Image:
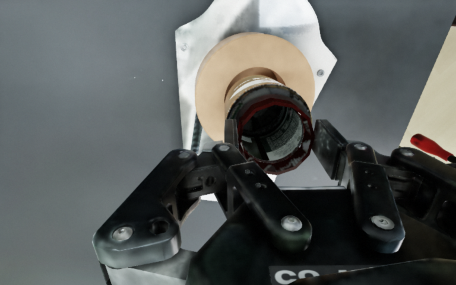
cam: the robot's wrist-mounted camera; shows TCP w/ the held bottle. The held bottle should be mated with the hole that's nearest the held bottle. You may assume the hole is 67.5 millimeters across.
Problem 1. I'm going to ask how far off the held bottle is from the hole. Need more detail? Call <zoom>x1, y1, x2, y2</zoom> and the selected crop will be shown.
<zoom>180, 20, 350, 190</zoom>
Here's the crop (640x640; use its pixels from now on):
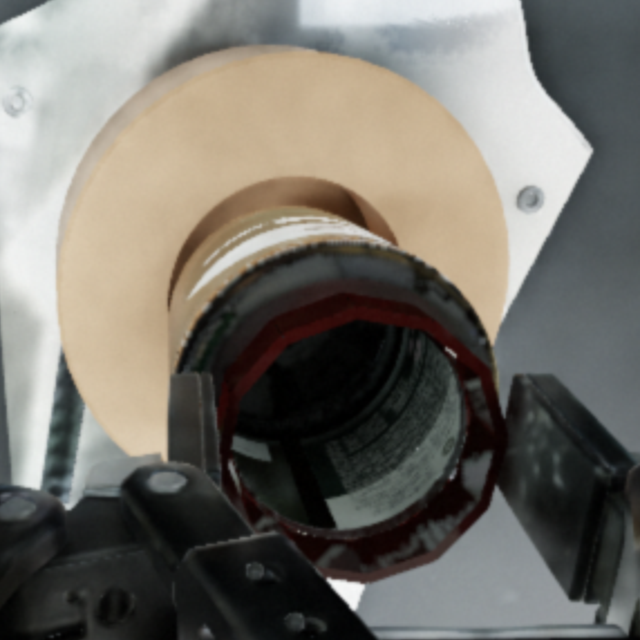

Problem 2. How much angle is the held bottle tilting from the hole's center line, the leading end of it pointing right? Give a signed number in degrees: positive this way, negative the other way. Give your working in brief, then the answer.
Leading end at (283, 323)
50 mm back along its center line: (308, 365)
If it were straight, that would be at (329, 388)
The difference has a component of 21.8 px left
At about 4.29 px/mm, that's 21.8 / 4.29 = 5.1 mm
Its rear end leans asin(5.1 / 50) = 6° that way, so its leading end points right
Answer: 6

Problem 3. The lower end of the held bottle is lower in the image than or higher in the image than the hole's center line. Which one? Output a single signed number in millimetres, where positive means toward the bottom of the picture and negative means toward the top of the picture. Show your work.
Leading end at (283, 323), hole at (288, 300)
Gap along the axis ≈ 6.2 mm
Pushed straight in, it lands at (278, 316)
Its miss has a component of 16.0 px toward the bottom of the picture
Scale that way ≈ 3.47 px/mm
Offset = 16.0 / 3.47 = 4.6 mm
Answer: 4.6
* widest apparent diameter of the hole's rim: 246 px
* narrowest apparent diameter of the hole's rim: 226 px
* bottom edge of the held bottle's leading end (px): (279, 428)
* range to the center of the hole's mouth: 27.9 cm
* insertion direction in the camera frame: [-0.12, -0.42, 0.90]
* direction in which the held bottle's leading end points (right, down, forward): [-0.02, -0.32, 0.95]
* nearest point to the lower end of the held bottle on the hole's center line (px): (293, 306)
